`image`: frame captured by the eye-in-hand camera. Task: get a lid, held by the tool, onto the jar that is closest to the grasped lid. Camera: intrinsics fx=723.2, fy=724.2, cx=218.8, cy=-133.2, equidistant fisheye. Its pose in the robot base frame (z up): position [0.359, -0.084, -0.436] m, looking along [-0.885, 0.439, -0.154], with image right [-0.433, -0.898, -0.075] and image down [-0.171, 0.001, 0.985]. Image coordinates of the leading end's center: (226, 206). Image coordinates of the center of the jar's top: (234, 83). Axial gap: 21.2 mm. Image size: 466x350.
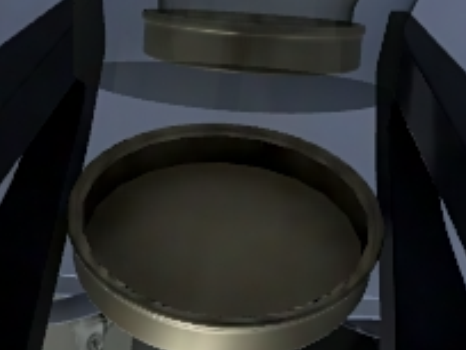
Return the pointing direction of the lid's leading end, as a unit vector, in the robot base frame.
[0.33, -0.16, -0.93]
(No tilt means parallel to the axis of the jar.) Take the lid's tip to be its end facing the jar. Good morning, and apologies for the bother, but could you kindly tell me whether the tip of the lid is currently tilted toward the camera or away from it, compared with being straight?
Toward
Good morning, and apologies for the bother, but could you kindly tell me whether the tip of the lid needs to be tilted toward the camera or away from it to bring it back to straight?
Away
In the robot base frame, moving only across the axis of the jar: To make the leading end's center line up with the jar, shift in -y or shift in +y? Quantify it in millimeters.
-y, 5.3 mm
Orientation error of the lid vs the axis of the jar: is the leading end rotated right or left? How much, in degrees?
Right, 0.4°
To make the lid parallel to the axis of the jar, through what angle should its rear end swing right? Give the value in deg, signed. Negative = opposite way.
0.4
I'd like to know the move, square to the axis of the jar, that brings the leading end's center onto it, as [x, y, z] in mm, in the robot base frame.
[12.9, -5.3, 0.0]
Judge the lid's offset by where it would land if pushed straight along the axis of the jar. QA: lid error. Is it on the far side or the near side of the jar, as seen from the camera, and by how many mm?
Far side, 14.0 mm
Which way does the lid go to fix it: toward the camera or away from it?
Toward the camera, 14.0 mm.
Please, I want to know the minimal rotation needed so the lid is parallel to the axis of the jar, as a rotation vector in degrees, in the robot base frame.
[9, 20, 0]
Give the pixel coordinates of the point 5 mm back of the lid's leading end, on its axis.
(224, 230)
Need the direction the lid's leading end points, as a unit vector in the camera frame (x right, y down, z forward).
[0.06, -0.97, -0.22]
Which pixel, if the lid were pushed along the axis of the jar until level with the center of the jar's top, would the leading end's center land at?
(237, 70)
